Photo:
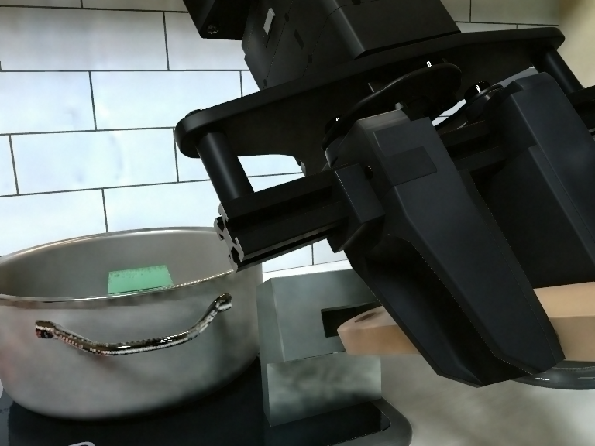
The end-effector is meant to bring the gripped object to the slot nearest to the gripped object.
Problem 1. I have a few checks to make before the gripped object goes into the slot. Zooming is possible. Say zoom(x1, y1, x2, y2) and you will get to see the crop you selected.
zoom(310, 270, 430, 390)
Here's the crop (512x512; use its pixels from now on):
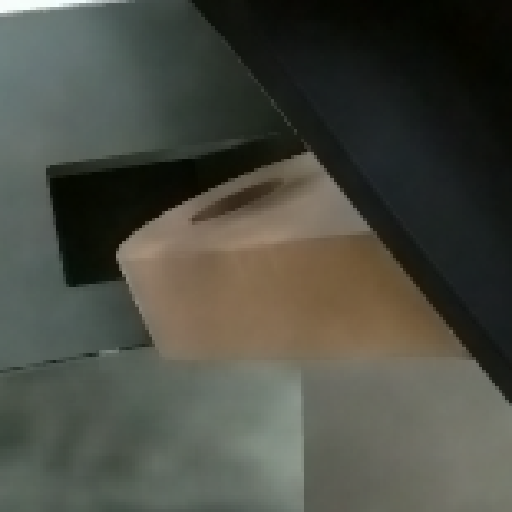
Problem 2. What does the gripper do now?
Swing the gripped object's back end 4° up in the image, pivoting on its leading end. Roll it 17° clockwise, as seen from its back end. Shift the gripped object 3.7 mm up in the image and 0.6 mm farther from the camera. Then push it straight in.
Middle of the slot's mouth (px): (176, 208)
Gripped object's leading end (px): (200, 252)
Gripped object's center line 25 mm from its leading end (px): (369, 246)
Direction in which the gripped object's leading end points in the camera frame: [-0.34, 0.20, 0.92]
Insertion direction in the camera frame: [-0.33, 0.27, 0.91]
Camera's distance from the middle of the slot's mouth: 17.8 cm
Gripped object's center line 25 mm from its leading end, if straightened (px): (363, 220)
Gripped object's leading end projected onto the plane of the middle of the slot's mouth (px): (181, 256)
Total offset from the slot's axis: 3.7 mm
